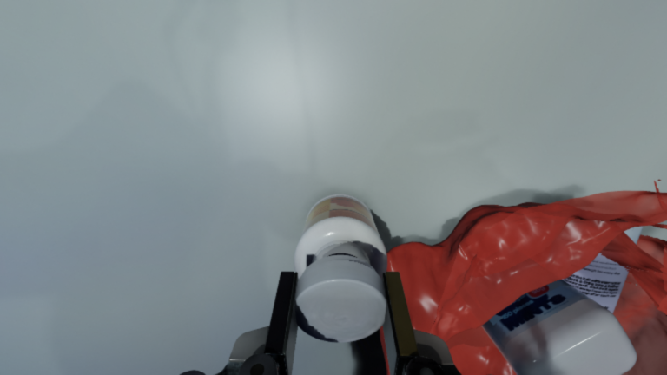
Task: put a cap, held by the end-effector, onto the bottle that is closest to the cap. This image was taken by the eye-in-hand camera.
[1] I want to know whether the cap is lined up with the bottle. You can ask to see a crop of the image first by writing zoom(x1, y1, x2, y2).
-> zoom(260, 170, 440, 350)
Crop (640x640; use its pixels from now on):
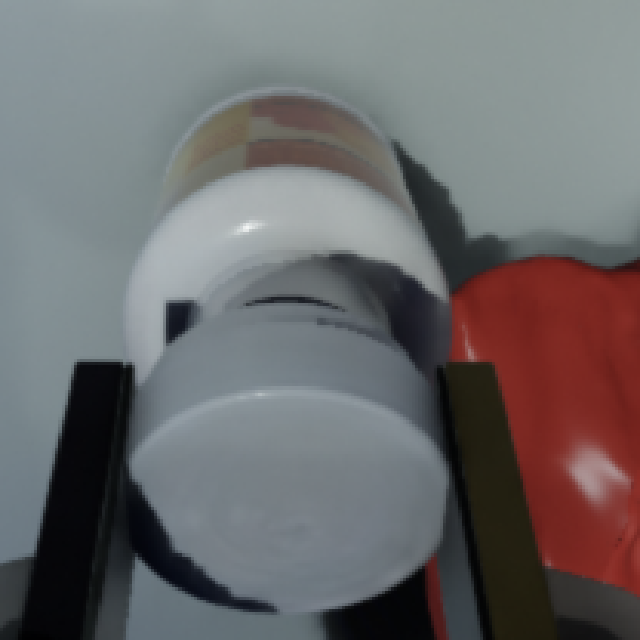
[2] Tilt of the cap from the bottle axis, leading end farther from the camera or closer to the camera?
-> Closer
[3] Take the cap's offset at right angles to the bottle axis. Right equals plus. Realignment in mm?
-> 0.8 mm
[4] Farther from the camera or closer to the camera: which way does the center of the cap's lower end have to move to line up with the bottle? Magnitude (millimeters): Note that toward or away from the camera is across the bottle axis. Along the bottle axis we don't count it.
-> 7.6 mm farther
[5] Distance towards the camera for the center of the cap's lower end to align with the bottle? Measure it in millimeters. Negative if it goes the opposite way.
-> -7.6
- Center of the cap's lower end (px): [283, 407]
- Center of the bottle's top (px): [288, 398]
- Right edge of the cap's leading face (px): [423, 404]
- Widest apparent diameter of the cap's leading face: 279 px
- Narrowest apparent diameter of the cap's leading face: 197 px
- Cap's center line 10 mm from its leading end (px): [285, 472]
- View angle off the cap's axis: 48°
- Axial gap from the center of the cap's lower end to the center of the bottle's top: 16.3 mm
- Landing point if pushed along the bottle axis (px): [282, 349]
